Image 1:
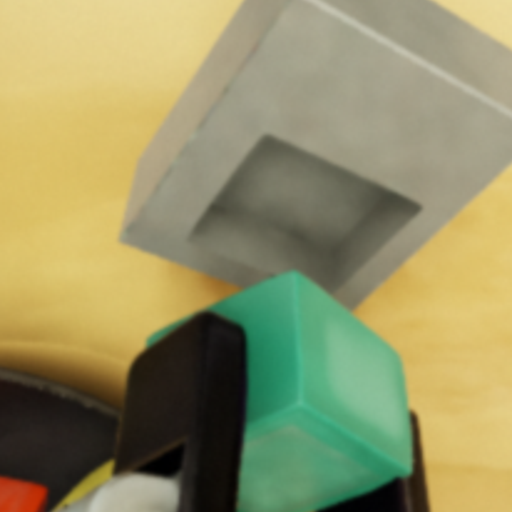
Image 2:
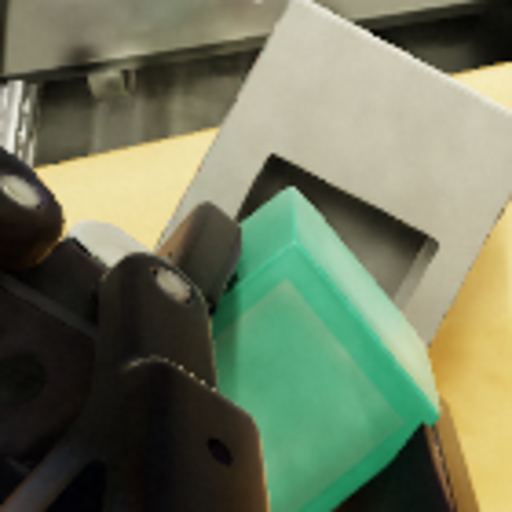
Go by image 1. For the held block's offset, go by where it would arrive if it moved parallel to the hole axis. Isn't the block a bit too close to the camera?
Yes
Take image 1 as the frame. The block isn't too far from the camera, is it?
No, it isn't.
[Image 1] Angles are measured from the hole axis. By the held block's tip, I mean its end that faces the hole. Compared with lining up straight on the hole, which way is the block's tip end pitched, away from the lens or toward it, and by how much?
Toward the lens, 3°
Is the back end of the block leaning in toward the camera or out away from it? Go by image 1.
away
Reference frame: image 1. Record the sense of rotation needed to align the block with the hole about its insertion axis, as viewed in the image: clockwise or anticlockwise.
anticlockwise
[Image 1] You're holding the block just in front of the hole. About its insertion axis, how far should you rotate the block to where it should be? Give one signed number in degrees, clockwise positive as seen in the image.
-23°
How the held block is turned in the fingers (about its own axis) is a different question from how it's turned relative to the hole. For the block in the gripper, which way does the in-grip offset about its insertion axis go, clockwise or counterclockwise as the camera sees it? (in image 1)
clockwise
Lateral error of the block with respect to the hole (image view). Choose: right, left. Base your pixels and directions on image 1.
Left
